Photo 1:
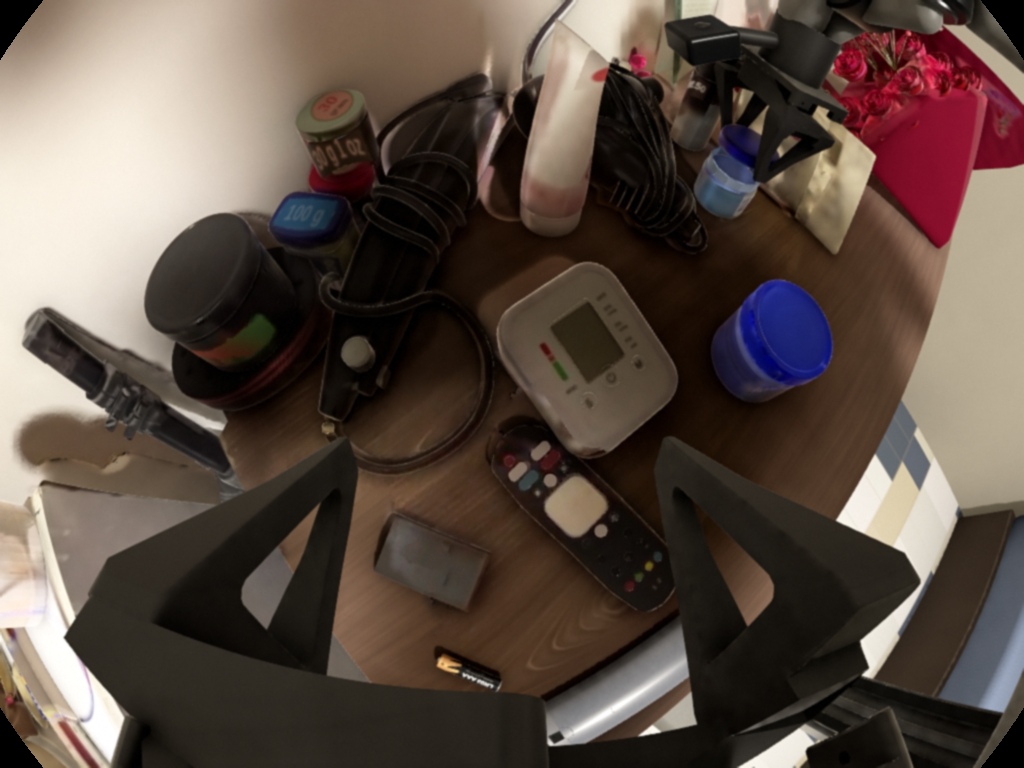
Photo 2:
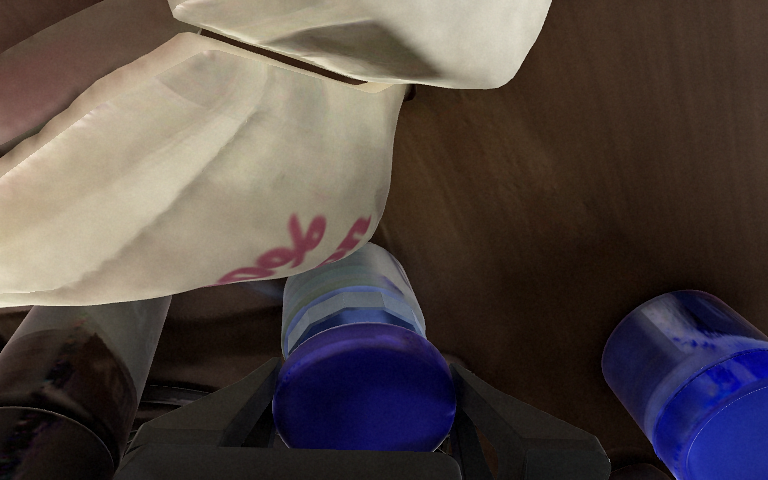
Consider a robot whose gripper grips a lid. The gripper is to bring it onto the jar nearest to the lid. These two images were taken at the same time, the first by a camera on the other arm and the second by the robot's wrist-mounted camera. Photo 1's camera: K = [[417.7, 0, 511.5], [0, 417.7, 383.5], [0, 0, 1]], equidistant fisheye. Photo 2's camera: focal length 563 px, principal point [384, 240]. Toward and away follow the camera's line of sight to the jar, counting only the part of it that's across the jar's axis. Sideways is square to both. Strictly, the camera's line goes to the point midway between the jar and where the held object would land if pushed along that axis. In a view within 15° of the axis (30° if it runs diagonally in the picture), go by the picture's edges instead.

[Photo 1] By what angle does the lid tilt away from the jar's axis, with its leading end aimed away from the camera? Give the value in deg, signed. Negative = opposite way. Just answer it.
-5
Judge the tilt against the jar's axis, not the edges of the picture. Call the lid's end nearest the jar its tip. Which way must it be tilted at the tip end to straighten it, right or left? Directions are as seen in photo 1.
left
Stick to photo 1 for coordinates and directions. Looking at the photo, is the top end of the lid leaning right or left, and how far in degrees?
Left, 4°
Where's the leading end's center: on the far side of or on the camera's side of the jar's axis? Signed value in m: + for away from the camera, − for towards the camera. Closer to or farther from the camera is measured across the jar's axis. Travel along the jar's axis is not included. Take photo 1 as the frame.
0.0024
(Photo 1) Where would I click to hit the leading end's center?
[747, 153]
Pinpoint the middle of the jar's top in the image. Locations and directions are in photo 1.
[737, 164]
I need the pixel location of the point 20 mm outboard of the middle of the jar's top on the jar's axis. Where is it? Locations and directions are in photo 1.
[745, 149]
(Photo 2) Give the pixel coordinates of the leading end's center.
[366, 388]
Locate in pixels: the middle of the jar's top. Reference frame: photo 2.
[359, 365]
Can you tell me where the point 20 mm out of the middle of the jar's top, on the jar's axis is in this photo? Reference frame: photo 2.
[366, 404]
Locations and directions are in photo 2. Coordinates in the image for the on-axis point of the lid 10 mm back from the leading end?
[366, 409]
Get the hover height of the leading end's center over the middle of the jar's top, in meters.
0.0163 m
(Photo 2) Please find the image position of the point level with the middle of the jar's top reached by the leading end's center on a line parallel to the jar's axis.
[360, 358]
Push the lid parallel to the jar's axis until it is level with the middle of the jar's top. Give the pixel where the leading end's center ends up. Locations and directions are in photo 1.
[740, 165]
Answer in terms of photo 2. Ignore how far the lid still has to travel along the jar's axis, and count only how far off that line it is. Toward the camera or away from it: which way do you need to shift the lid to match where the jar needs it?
Away
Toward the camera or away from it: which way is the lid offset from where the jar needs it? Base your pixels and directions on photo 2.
Toward
